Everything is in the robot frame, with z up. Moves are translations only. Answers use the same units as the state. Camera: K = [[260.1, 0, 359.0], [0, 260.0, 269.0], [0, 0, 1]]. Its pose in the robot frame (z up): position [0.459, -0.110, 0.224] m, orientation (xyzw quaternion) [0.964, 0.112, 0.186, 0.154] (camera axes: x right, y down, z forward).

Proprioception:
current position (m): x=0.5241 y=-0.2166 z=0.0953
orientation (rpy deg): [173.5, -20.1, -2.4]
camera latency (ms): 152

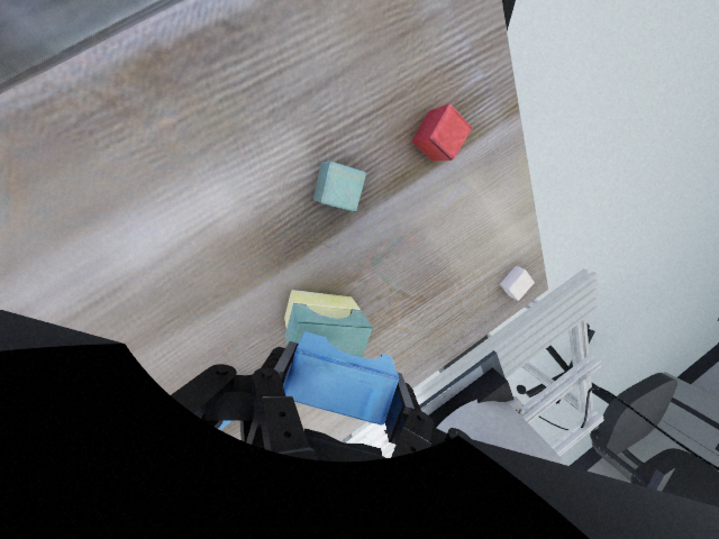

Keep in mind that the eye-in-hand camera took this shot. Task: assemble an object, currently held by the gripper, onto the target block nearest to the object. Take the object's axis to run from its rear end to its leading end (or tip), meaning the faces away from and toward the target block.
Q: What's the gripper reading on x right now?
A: 0.5241 m
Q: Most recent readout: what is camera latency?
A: 152 ms
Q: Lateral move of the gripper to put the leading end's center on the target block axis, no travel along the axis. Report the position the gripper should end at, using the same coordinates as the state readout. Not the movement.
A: x=0.5239 y=-0.2168 z=0.0953
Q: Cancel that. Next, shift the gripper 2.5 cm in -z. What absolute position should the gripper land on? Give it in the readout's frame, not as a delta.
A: x=0.5241 y=-0.2166 z=0.0703
